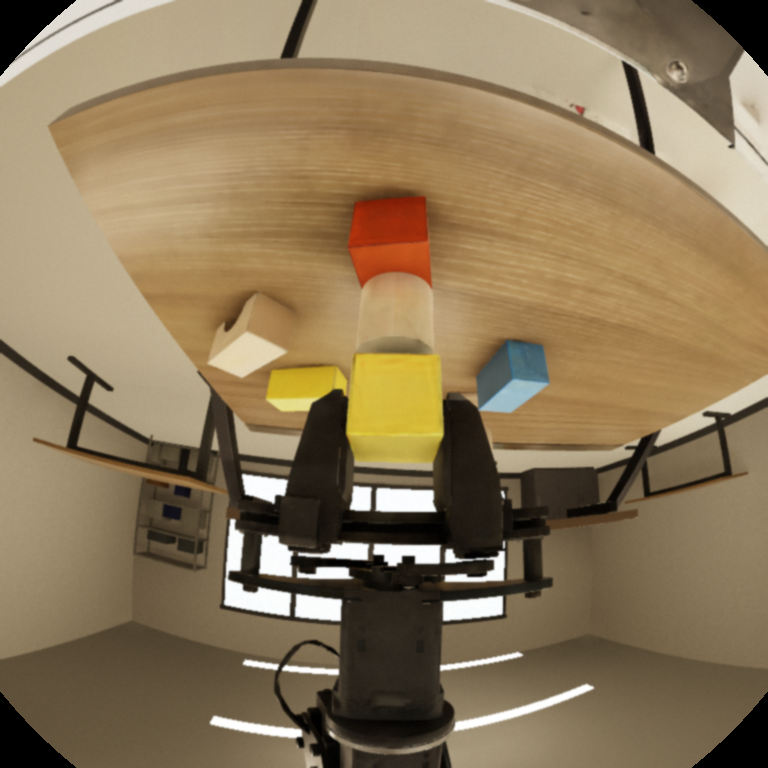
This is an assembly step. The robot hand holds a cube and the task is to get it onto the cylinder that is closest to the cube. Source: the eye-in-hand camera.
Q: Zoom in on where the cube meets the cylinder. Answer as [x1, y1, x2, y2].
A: [330, 290, 520, 480]
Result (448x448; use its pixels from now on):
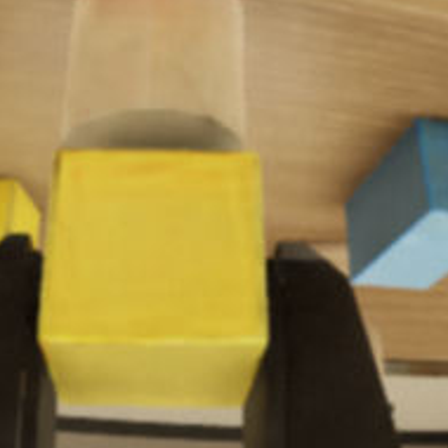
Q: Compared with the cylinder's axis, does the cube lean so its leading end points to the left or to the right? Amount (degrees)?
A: 1 deg left
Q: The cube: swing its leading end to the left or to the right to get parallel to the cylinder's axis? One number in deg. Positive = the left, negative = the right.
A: -1
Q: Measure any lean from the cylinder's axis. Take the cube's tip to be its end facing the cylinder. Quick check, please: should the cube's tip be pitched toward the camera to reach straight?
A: Yes
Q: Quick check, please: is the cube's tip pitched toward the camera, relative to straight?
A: No
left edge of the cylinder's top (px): (60, 154)
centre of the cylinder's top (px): (153, 157)
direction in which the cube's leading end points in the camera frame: [0.03, -0.87, 0.49]
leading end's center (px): (155, 200)
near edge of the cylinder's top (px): (154, 107)
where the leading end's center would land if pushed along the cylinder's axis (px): (157, 158)
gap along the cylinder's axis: 7.5 mm
